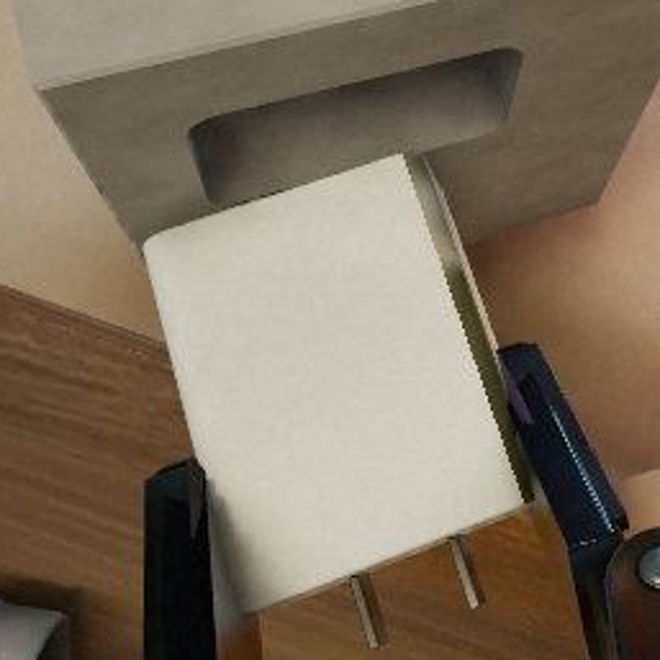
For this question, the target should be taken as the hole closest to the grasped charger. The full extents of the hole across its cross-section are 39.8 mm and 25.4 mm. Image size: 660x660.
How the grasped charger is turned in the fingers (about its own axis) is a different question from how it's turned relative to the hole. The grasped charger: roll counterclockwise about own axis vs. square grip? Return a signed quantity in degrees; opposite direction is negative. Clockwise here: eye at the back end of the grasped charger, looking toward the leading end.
8.9

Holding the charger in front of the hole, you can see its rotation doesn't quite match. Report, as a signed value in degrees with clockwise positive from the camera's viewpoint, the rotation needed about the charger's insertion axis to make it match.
+12.4 degrees

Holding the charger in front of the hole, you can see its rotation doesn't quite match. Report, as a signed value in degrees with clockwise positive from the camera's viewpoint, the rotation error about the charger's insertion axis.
-12.4 degrees

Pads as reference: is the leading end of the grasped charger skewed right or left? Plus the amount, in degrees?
1.1° left

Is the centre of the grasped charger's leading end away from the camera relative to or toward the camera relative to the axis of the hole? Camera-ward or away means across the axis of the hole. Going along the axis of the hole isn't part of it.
Away

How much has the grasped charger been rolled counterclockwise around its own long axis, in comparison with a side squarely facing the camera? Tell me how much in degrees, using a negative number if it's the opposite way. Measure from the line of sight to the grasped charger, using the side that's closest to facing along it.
10.3

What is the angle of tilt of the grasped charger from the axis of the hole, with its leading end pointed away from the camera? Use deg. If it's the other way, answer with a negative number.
-1.5
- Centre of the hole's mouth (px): [364, 127]
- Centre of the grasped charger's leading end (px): [301, 213]
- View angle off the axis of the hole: 65.8°
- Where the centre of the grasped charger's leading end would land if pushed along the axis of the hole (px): [300, 211]
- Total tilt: 1.5°
